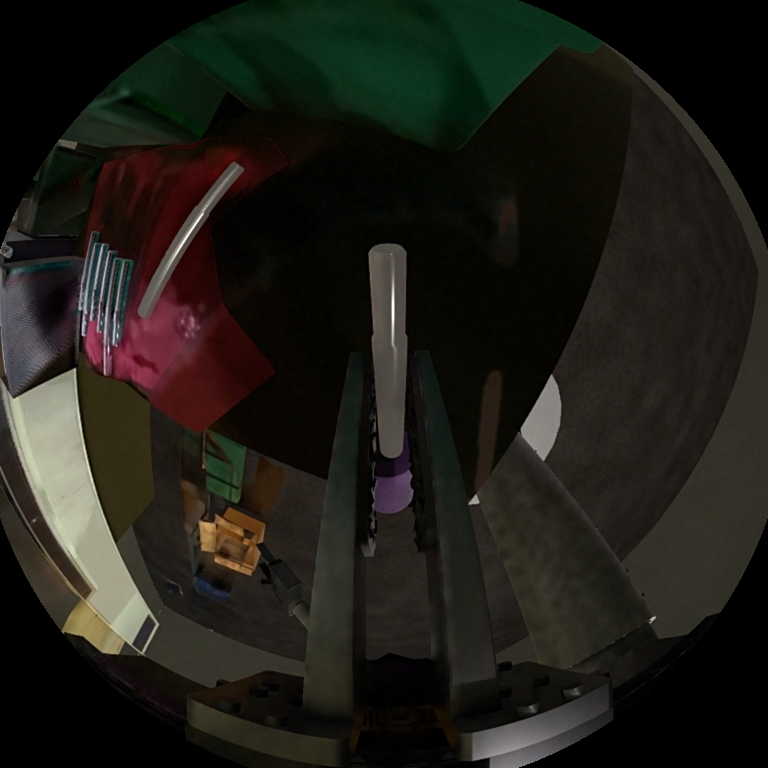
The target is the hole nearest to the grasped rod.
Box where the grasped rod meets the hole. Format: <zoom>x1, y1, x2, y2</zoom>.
<zoom>330, 380, 440, 490</zoom>
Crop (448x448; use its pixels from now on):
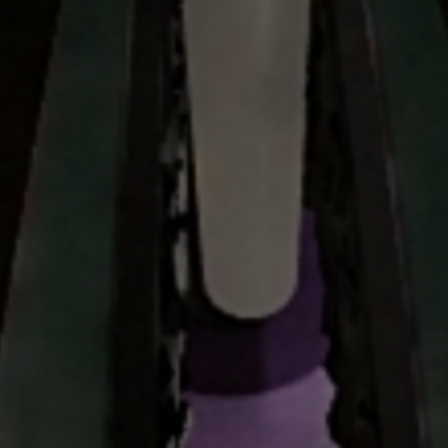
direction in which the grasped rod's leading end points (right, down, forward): [0.03, 0.68, 0.73]
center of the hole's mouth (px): (230, 286)
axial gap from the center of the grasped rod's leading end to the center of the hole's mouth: 3 mm
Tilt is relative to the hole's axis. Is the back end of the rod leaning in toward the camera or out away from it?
toward
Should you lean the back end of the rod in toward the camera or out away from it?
away
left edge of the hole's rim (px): (180, 287)
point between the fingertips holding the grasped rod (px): (245, 2)
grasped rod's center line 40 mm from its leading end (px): (246, 24)
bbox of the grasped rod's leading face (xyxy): [204, 245, 296, 323]
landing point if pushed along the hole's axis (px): (250, 301)
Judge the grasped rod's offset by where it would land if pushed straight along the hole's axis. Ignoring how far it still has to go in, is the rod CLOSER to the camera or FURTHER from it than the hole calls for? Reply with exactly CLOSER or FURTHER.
CLOSER
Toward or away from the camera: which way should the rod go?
Away from the camera
